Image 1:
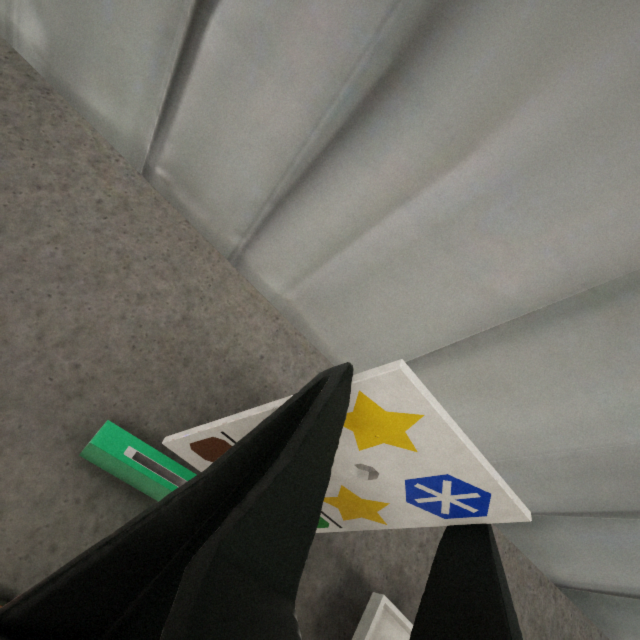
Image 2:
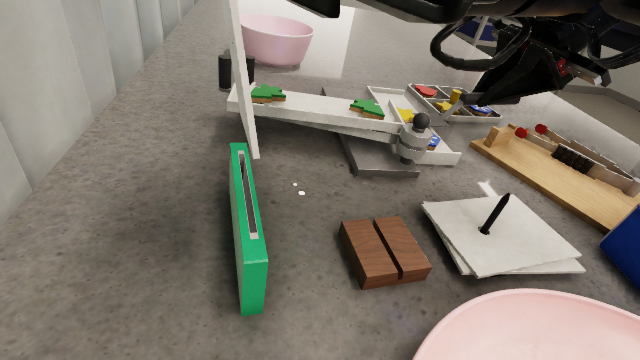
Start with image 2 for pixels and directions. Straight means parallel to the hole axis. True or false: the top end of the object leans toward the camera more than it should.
False
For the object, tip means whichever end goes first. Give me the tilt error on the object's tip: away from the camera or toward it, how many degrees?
Toward the camera, 11°
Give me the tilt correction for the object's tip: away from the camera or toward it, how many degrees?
Away from the camera, 11°
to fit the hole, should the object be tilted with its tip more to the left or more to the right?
left
